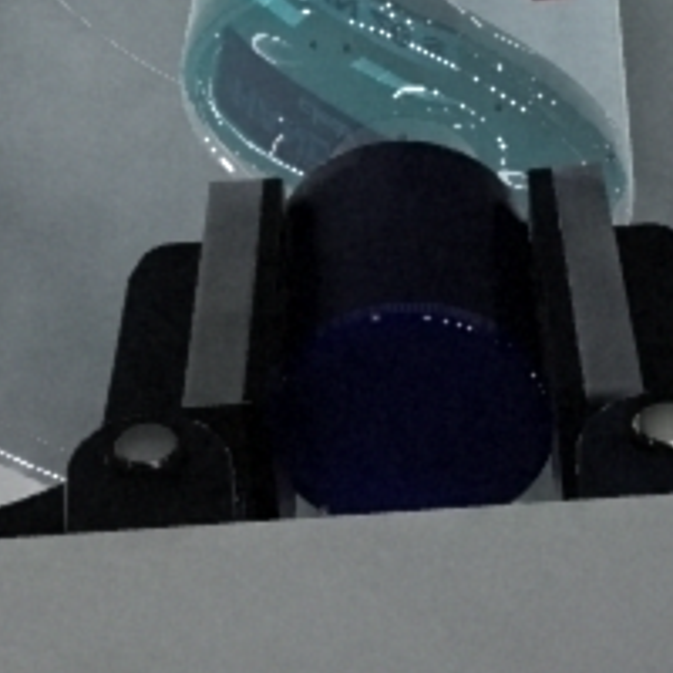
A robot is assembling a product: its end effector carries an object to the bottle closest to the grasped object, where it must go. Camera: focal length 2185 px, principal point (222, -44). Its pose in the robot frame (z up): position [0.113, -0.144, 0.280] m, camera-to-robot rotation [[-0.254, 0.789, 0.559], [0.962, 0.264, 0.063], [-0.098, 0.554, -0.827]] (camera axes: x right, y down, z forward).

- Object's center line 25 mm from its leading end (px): (410, 419)
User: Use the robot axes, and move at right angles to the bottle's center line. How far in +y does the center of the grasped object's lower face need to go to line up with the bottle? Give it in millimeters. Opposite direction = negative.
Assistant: 0.7
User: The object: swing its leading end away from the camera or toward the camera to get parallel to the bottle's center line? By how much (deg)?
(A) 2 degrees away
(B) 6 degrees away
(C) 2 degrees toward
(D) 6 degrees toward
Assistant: D
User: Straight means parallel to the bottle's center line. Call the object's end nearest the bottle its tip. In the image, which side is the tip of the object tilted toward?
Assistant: Left
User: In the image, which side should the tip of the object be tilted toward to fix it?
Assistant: Right
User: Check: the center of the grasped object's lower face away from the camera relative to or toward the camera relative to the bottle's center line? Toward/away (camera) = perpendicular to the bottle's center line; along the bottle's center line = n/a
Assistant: Toward
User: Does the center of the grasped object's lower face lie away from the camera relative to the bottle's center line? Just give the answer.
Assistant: No
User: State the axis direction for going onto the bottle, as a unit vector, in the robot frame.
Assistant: [0.00, 0.00, -1.00]
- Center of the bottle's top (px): (407, 179)
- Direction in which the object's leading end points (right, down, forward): [0.04, -0.47, 0.88]
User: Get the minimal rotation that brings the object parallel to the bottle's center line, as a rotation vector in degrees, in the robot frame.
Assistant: [1, 7, 0]
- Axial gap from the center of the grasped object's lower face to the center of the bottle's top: 11.9 mm
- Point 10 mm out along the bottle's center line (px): (404, 246)
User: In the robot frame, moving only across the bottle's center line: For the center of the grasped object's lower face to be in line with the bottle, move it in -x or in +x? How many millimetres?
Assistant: +x, 1.6 mm
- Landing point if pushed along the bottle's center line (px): (405, 165)
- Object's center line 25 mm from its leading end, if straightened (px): (392, 441)
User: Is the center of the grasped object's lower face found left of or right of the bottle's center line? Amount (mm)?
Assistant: Left, 0.3 mm
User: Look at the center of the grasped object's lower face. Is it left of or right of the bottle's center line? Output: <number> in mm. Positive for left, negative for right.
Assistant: 0.3
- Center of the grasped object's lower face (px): (401, 245)
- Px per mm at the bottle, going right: 10.2
